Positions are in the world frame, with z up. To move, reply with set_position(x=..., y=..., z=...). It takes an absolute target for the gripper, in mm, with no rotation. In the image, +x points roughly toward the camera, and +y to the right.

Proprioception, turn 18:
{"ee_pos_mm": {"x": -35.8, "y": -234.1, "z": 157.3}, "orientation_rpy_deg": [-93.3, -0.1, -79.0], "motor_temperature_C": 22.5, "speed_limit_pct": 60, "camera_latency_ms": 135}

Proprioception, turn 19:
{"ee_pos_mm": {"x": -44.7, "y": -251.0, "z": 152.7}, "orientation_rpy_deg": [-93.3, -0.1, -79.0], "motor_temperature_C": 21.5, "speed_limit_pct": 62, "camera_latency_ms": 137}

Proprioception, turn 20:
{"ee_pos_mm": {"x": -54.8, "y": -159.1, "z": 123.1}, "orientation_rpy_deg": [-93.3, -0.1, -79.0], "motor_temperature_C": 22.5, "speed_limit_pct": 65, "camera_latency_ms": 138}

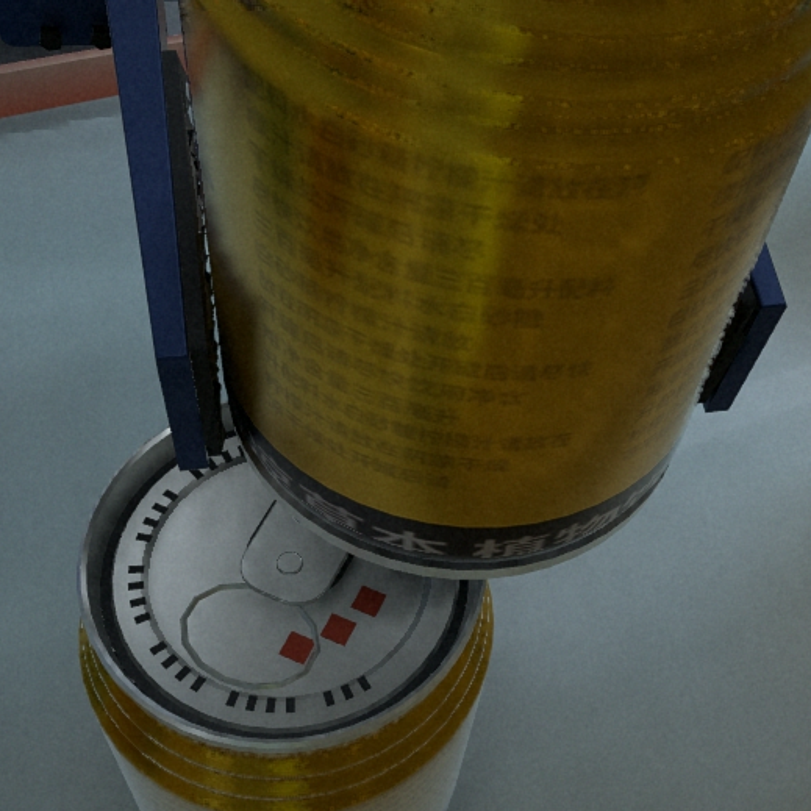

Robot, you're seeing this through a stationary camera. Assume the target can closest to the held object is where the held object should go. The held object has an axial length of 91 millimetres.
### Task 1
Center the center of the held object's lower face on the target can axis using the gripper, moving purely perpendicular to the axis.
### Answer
set_position(x=-36.3, y=-182.5, z=123.1)
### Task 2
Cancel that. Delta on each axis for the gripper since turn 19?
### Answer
{"x": -10.1, "y": 91.9, "z": -29.6}
